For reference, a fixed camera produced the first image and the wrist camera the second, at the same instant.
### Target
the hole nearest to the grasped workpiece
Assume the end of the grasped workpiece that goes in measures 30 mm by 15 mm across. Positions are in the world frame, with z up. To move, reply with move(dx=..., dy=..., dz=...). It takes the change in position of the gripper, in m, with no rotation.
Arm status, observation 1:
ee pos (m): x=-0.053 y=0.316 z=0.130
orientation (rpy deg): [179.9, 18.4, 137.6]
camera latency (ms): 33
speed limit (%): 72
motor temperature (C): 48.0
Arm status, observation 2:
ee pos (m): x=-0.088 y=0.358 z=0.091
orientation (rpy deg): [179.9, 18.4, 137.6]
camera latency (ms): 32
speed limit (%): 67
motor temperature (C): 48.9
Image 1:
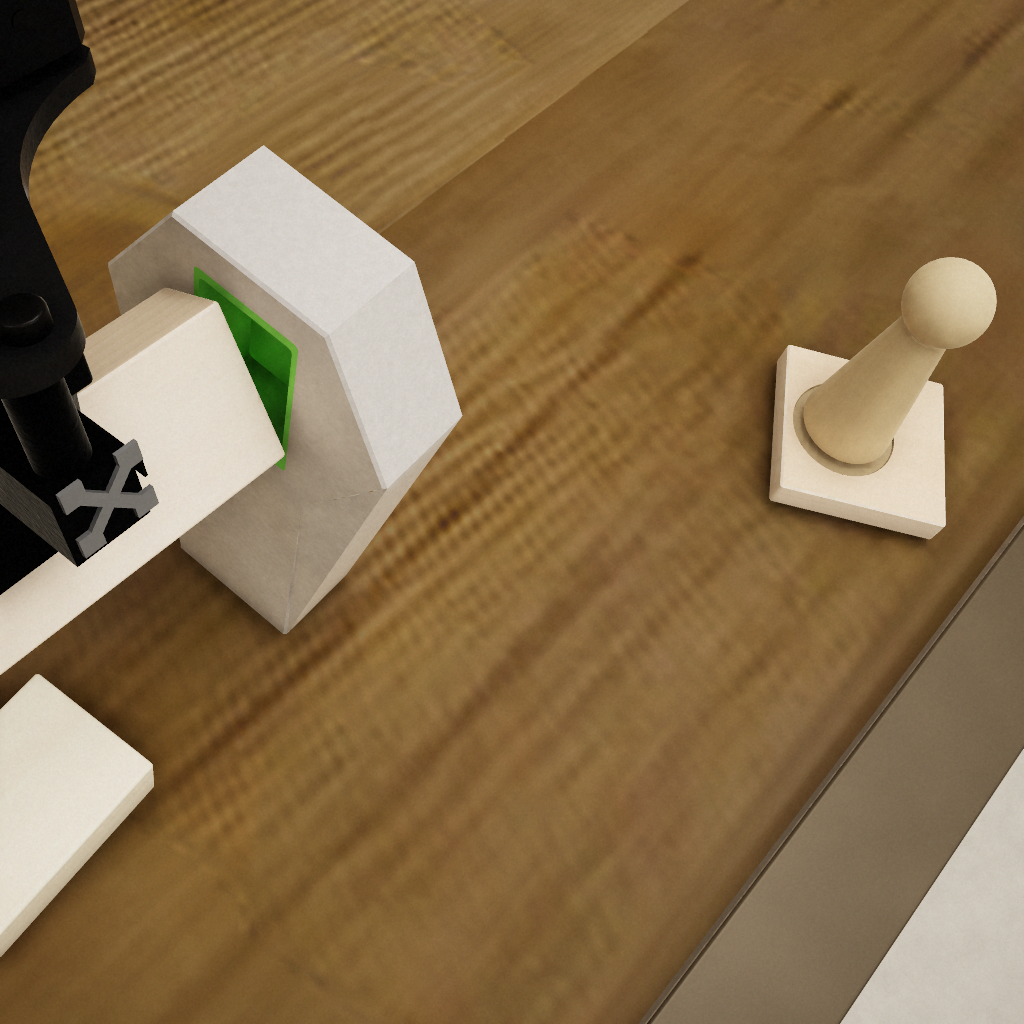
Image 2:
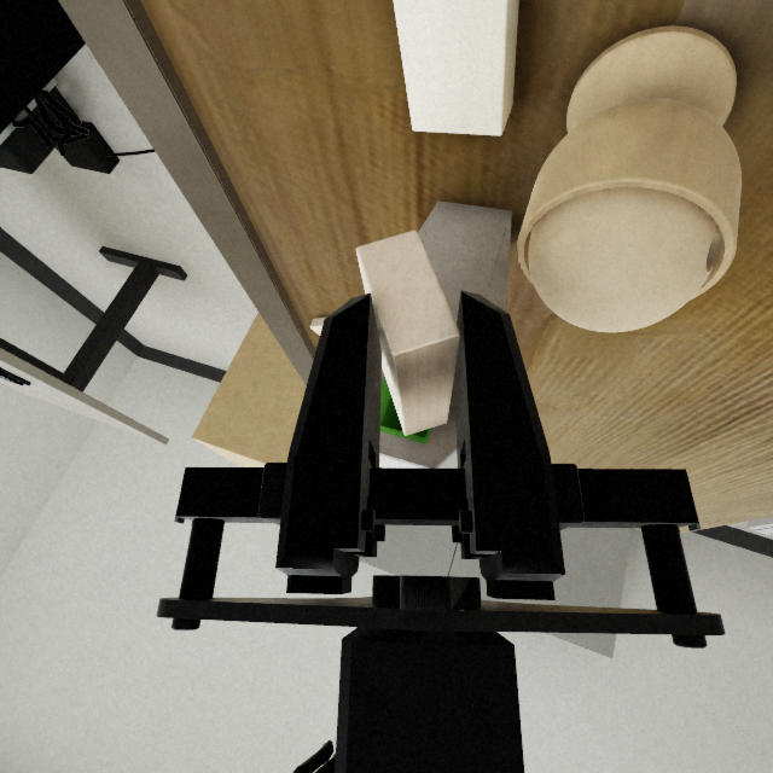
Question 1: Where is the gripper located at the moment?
x=-0.088 y=0.358 z=0.091
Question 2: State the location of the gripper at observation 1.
x=-0.053 y=0.316 z=0.130
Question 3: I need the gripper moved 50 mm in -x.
move(dx=-0.050, dy=0.000, dz=0.000)
